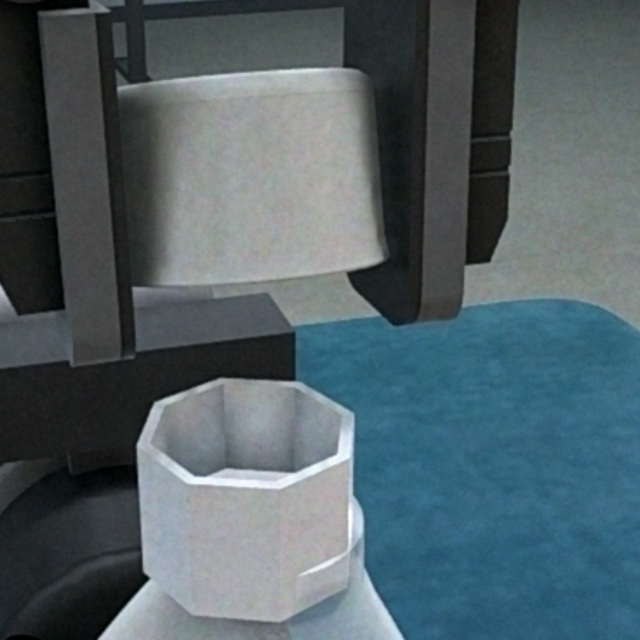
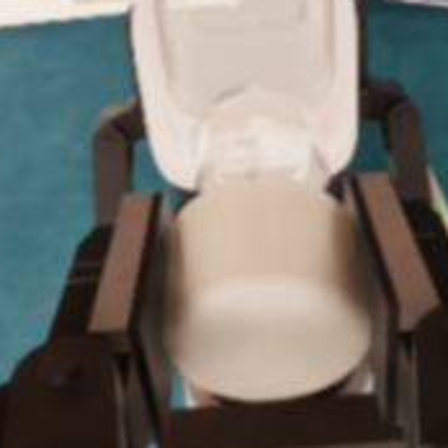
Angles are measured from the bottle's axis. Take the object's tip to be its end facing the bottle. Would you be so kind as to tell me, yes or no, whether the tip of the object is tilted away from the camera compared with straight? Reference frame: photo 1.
No
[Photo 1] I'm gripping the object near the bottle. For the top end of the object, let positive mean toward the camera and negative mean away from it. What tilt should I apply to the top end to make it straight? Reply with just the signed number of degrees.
16.1
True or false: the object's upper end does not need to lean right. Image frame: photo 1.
false
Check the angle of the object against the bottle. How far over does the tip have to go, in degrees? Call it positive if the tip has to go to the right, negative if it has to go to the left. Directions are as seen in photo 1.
-3.9°
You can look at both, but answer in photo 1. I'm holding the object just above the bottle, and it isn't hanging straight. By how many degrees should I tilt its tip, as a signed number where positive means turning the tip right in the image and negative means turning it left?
-3.9°
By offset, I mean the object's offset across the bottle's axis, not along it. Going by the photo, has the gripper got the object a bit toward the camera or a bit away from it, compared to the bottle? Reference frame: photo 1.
A bit away from the camera, 3.2 mm.
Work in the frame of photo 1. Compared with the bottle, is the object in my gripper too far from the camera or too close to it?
It's too far from the camera.
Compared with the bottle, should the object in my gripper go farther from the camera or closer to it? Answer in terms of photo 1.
It should go closer to the camera.
